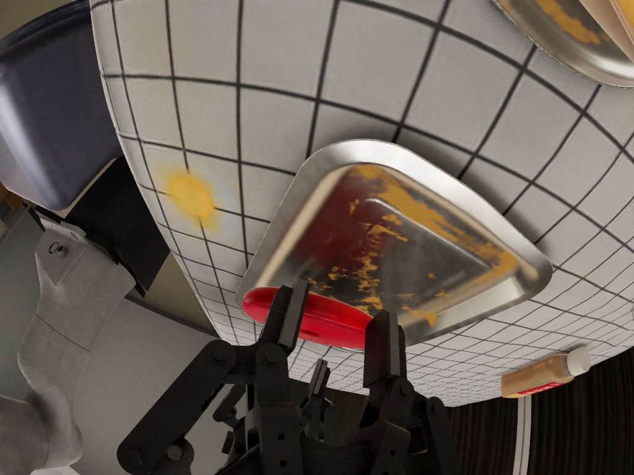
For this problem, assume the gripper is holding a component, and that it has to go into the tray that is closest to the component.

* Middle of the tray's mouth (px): (363, 305)
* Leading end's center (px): (313, 313)
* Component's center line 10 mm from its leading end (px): (309, 326)
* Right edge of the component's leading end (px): (379, 327)
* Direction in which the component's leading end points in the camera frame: [0.25, -0.84, 0.48]
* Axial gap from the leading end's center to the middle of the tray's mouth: 24 mm
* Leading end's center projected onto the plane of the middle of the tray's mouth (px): (320, 284)
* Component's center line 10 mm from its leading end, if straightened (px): (310, 326)
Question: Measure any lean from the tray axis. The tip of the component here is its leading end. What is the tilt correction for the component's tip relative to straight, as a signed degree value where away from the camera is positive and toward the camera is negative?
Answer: +9°
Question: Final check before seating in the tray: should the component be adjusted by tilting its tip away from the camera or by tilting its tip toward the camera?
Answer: It should be adjusted by tilting its tip 9° away from the camera.
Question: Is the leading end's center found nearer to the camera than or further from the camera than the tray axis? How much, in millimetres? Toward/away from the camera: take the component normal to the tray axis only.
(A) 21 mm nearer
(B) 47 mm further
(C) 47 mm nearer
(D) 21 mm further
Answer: A
